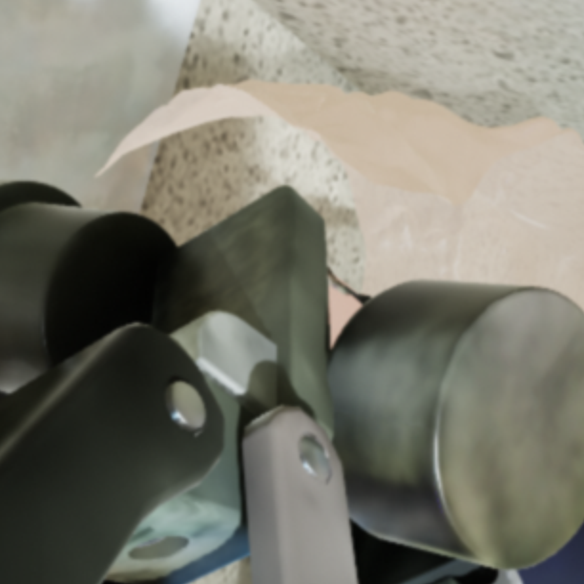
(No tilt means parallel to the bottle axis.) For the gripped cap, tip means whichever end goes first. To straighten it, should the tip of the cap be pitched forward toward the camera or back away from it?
The tip should be pitched forward toward the camera.

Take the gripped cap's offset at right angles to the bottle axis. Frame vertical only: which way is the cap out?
Toward the bottom

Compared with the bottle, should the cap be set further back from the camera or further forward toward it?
Further forward

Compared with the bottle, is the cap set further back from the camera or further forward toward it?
Further back

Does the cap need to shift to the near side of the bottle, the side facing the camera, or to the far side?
near
